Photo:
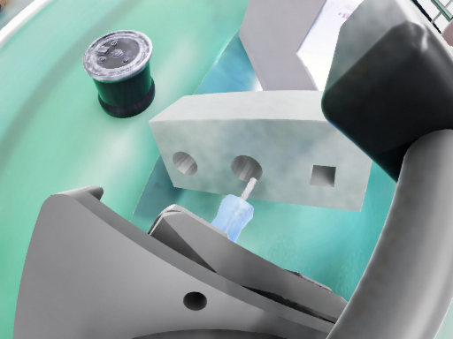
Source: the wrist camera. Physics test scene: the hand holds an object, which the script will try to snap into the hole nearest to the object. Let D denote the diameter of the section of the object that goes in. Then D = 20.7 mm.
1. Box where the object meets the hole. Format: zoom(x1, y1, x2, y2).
zoom(180, 130, 300, 250)
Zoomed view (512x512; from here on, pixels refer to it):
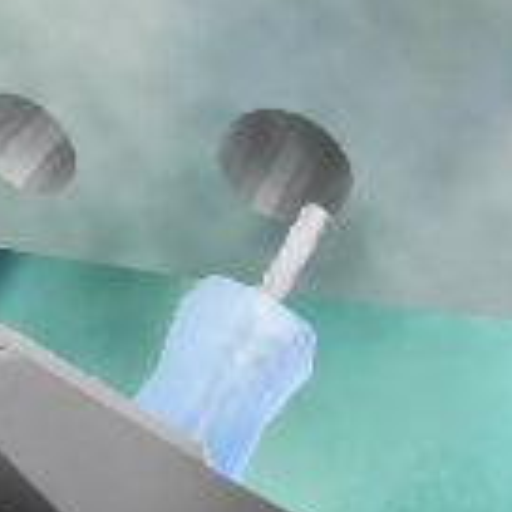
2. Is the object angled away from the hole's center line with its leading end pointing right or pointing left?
right
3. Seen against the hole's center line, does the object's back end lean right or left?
left
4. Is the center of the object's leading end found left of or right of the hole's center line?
right
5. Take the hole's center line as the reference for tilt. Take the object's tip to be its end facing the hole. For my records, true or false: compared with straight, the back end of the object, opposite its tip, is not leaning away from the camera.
False
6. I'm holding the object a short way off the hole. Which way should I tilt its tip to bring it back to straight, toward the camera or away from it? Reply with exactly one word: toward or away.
away
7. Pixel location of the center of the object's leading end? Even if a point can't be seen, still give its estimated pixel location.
(317, 210)
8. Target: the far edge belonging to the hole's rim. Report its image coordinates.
(261, 213)
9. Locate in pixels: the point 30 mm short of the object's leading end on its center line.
(212, 392)
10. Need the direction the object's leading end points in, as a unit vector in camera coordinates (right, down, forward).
[0.50, -0.83, 0.25]
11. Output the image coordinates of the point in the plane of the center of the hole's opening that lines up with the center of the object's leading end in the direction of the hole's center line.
(330, 183)
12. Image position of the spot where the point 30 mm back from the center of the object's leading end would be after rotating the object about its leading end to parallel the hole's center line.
(242, 362)
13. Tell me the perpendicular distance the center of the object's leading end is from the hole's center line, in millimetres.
7 mm
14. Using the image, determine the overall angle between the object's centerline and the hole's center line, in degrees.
30°
